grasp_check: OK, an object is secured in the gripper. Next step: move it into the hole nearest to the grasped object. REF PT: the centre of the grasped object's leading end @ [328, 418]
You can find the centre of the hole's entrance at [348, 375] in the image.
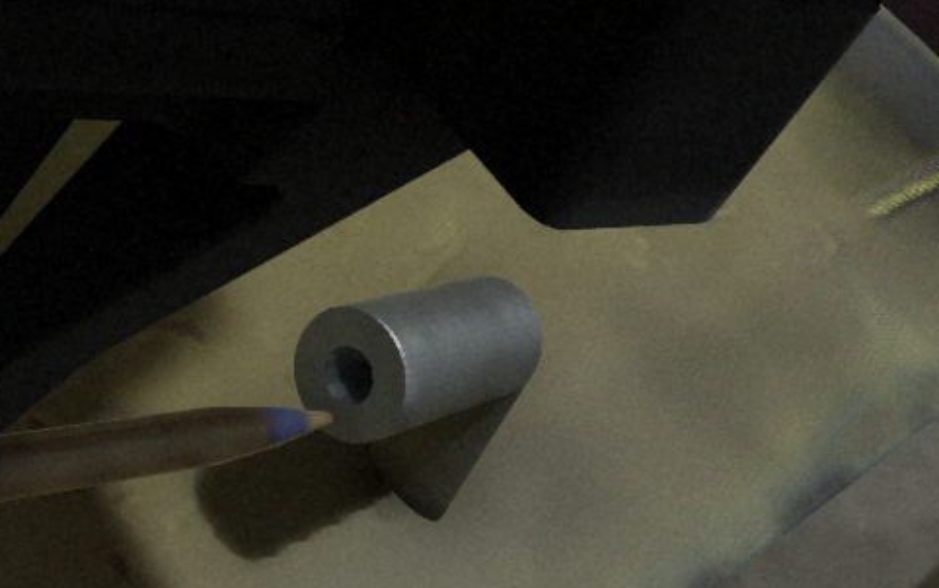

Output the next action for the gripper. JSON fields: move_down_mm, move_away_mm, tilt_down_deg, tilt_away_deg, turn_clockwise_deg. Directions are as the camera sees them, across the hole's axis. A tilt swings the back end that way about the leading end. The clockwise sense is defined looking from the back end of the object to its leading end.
{"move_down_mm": -4.6, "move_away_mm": -1.9, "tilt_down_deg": 6, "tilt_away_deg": -8, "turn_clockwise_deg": 0}
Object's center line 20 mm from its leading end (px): [208, 436]
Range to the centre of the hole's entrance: 18.0 cm
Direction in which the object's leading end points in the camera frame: [0.74, -0.13, 0.66]
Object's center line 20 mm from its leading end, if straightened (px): [227, 449]
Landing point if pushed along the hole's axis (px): [346, 412]
